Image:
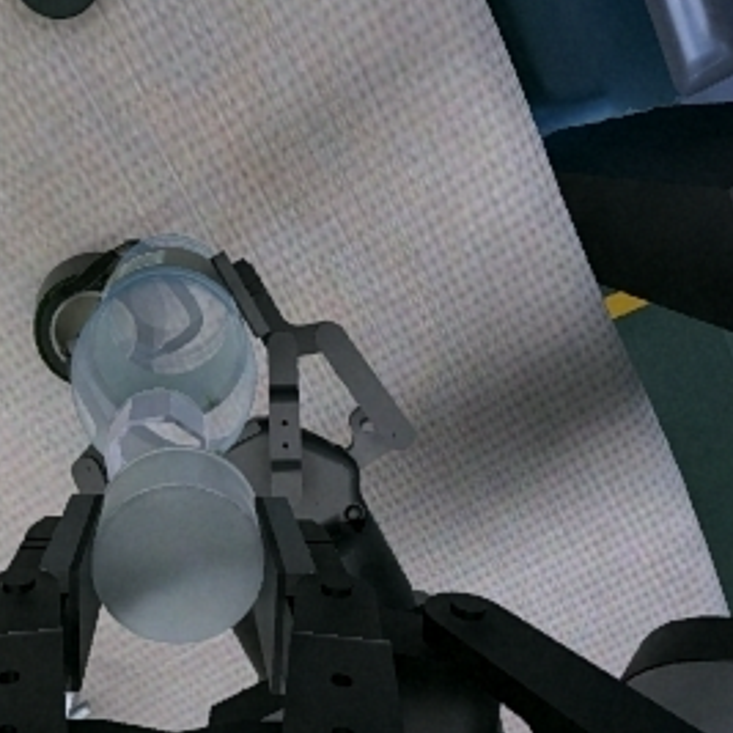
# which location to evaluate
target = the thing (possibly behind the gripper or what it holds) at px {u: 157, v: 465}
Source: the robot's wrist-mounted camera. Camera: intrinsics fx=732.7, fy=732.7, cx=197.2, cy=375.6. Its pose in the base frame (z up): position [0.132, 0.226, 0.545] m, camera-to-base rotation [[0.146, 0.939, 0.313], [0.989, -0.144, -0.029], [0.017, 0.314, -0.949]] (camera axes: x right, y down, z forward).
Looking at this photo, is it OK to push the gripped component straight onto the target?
Not yet. Swing the gripped component's rear end 7.4° away from the viewer, pivoting on its leading end. Shift the gripped component 0.005 m to the left. Then push it straight on.

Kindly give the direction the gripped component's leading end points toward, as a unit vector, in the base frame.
[0.13, -0.02, -0.99]

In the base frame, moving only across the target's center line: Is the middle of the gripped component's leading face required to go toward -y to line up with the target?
yes

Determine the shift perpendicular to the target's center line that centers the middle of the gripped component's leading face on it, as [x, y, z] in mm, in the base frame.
[-0.7, -5.3, 0.0]

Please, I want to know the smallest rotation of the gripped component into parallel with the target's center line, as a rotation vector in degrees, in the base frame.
[1, 7, 0]

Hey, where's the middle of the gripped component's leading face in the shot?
(178, 522)

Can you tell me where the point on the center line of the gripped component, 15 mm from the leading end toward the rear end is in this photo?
(178, 552)

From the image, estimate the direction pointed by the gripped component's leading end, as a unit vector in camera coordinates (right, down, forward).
[-0.02, -0.19, 0.98]

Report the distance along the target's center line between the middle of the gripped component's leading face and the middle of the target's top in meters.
0.028 m

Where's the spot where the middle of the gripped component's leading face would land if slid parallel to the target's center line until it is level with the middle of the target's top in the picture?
(179, 464)

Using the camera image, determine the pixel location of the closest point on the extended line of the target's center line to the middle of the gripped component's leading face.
(153, 522)
